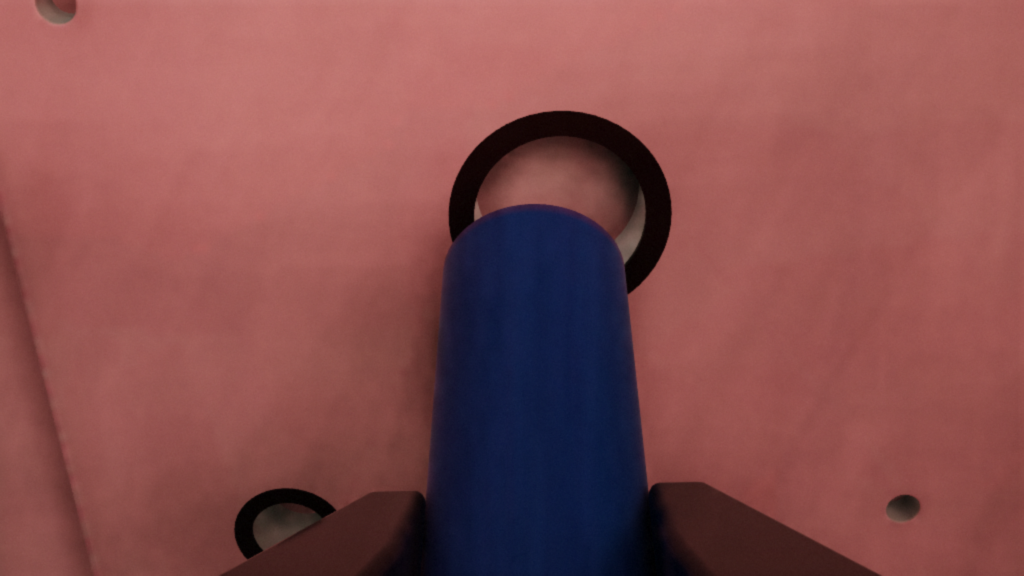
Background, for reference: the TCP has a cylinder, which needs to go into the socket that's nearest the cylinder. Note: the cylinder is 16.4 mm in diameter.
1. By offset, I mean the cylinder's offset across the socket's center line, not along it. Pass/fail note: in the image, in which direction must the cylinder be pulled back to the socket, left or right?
Right
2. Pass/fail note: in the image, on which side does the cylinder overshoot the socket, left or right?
Left
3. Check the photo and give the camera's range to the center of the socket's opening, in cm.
12.1 cm
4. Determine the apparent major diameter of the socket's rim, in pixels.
173
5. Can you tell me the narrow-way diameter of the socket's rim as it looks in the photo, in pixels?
158
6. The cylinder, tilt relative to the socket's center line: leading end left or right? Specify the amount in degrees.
1° right
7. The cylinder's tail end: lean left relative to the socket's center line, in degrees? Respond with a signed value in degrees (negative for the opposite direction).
1
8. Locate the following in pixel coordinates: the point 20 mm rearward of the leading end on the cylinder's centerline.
(536, 437)
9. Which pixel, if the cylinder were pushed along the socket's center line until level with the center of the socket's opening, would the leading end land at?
(532, 219)
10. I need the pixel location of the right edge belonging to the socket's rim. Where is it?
(646, 213)
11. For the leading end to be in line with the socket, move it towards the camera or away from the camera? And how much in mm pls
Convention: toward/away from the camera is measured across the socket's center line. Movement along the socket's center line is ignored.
0 mm
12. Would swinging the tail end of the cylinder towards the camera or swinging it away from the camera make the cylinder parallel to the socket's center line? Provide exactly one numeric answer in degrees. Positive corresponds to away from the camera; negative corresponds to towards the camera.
-14
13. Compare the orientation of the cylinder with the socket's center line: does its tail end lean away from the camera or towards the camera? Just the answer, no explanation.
away
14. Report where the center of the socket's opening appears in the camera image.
(559, 218)
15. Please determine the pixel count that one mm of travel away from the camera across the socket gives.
9.3
